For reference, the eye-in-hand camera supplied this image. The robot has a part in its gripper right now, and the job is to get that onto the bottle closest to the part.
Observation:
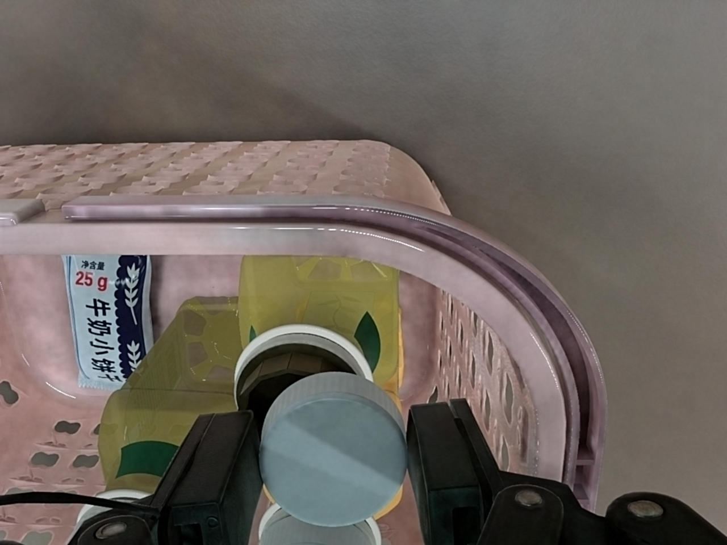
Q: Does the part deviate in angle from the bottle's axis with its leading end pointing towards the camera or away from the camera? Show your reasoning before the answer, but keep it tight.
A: If it were straight, the part would be seen about 40° from end-on
It's seen about 29° from end-on
Its back end leans 40 - 29 = 11° towards the camera, so its leading end points away from the camera
Answer: away

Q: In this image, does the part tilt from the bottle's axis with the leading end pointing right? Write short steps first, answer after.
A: Leading end at [334, 438]
10 mm back along its center line: [333, 457]
If it were straight, that would be at [330, 463]
The difference has a component of 2.5 px right
At about 3.9 px/mm, that's 2.5 / 3.9 = 0.6 mm
Its back end leans asin(0.6 / 10) = 3° that way, so its leading end points left
Answer: no

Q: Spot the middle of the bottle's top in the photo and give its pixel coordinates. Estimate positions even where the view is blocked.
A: [295, 419]

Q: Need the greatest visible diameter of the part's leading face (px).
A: 143 px

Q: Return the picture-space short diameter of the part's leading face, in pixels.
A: 129 px

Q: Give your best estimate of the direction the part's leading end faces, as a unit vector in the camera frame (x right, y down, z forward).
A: [-0.04, -0.23, 0.97]

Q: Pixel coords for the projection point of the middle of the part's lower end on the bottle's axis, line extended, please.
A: [293, 429]

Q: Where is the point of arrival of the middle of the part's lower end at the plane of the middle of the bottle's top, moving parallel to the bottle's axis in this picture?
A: [335, 428]
